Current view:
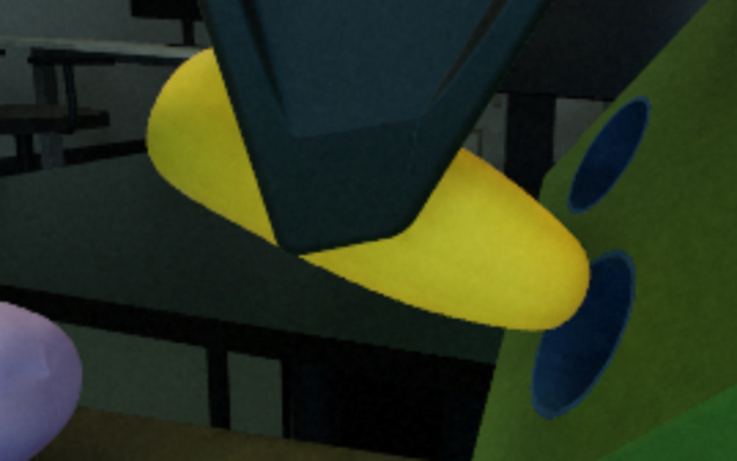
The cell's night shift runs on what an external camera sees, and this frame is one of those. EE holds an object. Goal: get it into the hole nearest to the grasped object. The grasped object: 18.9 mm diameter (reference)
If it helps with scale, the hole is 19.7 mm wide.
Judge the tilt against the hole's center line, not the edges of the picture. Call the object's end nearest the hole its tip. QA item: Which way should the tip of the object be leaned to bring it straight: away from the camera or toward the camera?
The tip should be leaned 7° away from the camera.

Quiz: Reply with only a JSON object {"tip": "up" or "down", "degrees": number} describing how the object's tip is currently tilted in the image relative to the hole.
{"tip": "up", "degrees": 2}

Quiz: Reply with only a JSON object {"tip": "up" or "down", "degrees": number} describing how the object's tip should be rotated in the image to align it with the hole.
{"tip": "down", "degrees": 2}

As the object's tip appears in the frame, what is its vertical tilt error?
Tip tilted up

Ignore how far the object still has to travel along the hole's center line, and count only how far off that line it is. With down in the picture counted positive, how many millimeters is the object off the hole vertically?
-3 mm
